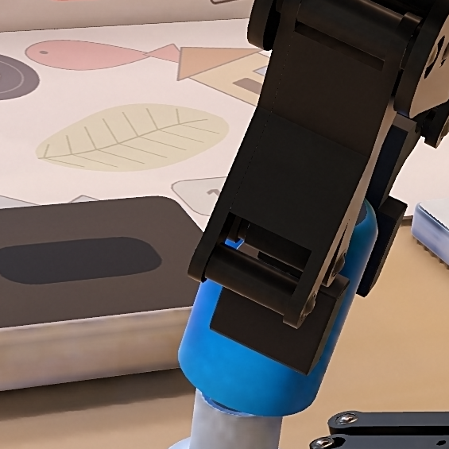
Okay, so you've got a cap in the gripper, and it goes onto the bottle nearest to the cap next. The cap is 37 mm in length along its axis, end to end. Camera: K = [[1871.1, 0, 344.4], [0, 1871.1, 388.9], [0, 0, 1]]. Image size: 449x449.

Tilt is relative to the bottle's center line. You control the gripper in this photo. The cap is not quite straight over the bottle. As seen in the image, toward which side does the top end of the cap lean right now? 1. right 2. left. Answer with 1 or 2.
1
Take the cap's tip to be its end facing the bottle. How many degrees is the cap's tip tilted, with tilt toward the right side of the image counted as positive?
-9.9°
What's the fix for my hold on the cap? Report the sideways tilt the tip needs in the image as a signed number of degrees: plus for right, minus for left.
9.9°
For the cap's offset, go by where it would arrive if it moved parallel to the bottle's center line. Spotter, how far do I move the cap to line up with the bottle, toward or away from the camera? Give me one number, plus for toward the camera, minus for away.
+3 mm
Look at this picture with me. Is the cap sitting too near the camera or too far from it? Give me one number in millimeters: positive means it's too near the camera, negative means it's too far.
-3 mm
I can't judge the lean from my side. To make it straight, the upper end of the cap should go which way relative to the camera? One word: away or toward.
away
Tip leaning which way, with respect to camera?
Away from the camera.
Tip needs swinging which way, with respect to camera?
Toward the camera.
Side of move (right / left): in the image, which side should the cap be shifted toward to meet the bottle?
Left
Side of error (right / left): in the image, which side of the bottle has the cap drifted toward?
Right
